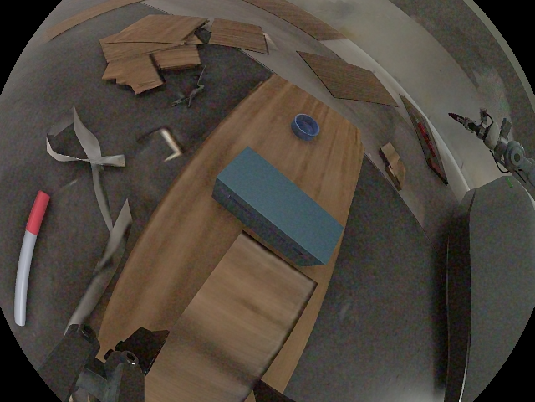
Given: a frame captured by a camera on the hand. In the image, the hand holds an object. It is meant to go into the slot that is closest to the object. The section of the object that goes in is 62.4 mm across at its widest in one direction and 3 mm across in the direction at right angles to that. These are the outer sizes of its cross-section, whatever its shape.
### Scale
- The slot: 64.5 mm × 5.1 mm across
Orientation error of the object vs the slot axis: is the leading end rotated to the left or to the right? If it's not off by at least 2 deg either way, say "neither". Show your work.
Leading end at x=281, y=258
50 mm back along its center line: x=238, y=325
If it were straight, that would be at x=237, y=324
The difference has a component of 1.6 px to the right
At about 1.69 px/mm, that's 1.6 / 1.69 = 0.9 mm
Its tail end leans asin(0.9 / 50) = 1° that way, so its leading end points to the left
Final answer: neither
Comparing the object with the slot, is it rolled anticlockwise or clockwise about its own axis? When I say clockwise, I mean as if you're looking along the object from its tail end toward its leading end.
Anticlockwise
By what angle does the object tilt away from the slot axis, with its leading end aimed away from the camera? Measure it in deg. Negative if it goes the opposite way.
1
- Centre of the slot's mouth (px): x=266, y=227
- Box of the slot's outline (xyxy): [228, 195, 303, 255]
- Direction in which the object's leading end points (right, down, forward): [0.52, -0.71, 0.48]
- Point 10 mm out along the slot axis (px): x=258, y=238
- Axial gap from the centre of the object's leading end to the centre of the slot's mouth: 12.7 mm
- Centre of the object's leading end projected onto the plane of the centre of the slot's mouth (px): x=291, y=243
